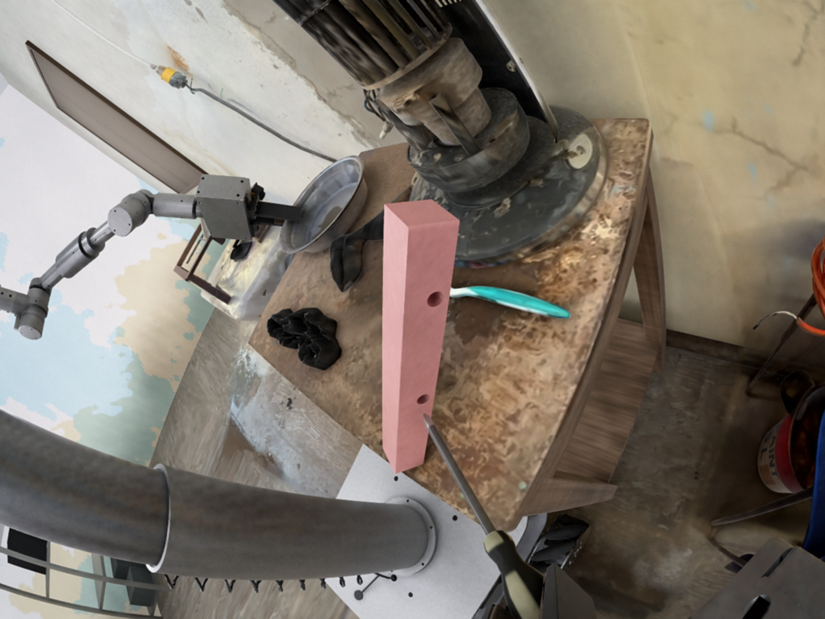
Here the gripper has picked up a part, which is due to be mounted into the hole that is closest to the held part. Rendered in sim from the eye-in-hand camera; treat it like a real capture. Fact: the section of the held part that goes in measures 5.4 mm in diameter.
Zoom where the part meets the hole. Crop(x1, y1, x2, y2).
crop(370, 370, 470, 470)
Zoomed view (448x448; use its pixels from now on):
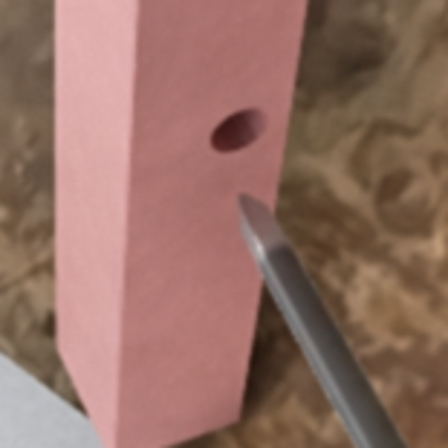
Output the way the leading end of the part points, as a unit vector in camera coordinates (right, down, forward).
[-0.32, -0.42, 0.85]
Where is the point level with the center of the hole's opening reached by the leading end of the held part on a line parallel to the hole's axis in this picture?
(222, 163)
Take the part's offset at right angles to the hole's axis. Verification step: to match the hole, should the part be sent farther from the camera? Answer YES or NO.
NO
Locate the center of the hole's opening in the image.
(239, 130)
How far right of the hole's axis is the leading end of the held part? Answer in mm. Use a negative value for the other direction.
-4.3
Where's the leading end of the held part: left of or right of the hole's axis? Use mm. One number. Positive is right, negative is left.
-4.3
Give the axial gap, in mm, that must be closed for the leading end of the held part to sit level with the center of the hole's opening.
6.2 mm
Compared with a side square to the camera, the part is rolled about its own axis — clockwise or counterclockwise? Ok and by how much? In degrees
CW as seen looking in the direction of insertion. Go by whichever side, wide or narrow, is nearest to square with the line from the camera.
Can't tell exactly from this view: probably between 33 degrees clockwise and 1 degree clockwise. A closer look or another angle would help.
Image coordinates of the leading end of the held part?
(241, 195)
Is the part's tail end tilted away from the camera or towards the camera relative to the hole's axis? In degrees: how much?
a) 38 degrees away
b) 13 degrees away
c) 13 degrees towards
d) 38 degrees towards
c
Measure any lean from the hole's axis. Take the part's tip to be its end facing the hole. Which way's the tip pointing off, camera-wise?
Away from the camera.
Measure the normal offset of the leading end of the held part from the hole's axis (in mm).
6.7
